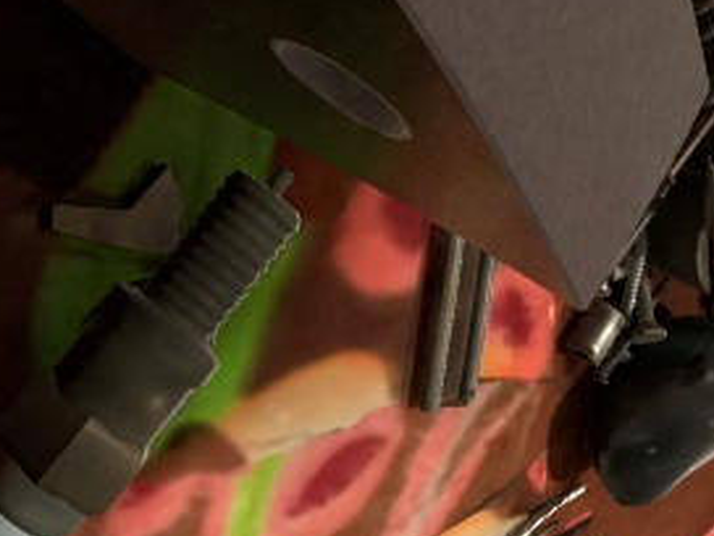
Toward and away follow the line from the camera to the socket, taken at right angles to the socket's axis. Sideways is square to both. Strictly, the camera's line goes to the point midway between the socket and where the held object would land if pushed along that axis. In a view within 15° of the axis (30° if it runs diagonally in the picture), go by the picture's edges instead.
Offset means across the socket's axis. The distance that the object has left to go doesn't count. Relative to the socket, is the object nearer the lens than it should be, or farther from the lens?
Farther
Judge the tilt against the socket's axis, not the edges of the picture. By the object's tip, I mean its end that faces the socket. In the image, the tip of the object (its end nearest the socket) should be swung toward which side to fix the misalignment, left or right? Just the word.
left
